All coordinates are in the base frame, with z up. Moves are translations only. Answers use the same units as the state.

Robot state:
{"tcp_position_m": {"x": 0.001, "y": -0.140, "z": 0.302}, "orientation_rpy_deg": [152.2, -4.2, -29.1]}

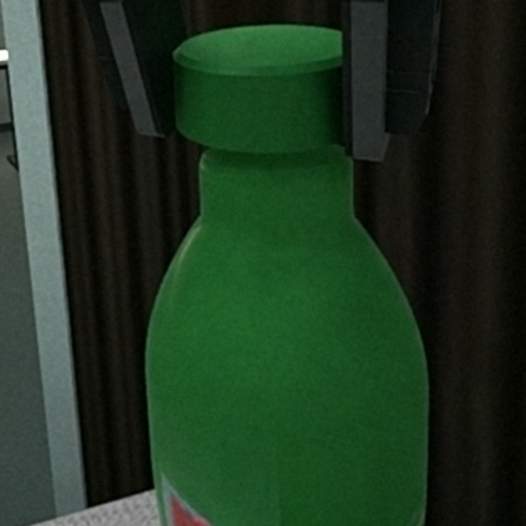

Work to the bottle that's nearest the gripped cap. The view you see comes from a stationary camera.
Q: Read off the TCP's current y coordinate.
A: -0.140
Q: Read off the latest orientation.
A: [152.2, -4.2, -29.1]
